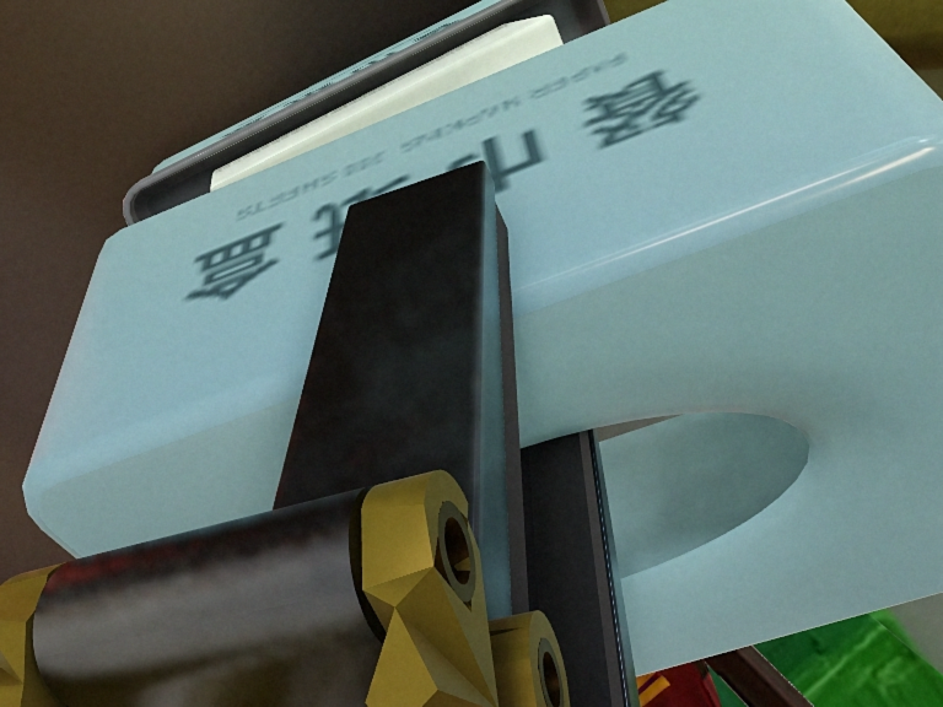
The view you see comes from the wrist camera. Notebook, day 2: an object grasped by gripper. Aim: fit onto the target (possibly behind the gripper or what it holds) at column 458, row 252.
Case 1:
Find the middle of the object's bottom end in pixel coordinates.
(512, 308)
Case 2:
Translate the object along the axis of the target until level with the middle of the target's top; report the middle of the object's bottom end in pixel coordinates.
(468, 274)
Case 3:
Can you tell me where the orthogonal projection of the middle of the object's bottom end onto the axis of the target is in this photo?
(500, 282)
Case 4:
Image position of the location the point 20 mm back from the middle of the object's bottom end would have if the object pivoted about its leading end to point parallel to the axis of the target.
(540, 330)
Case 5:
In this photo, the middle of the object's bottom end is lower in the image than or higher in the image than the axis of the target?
lower
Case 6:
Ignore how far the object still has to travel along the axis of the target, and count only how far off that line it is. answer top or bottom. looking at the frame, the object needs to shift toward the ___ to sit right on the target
top
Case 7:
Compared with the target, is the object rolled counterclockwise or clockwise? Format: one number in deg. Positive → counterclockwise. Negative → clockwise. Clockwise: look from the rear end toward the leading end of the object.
0
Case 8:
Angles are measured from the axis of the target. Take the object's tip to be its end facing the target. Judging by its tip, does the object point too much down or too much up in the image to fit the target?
up
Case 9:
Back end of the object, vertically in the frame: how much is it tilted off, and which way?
22°, down
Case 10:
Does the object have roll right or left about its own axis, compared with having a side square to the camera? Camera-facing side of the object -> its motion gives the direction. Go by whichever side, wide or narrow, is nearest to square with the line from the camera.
left
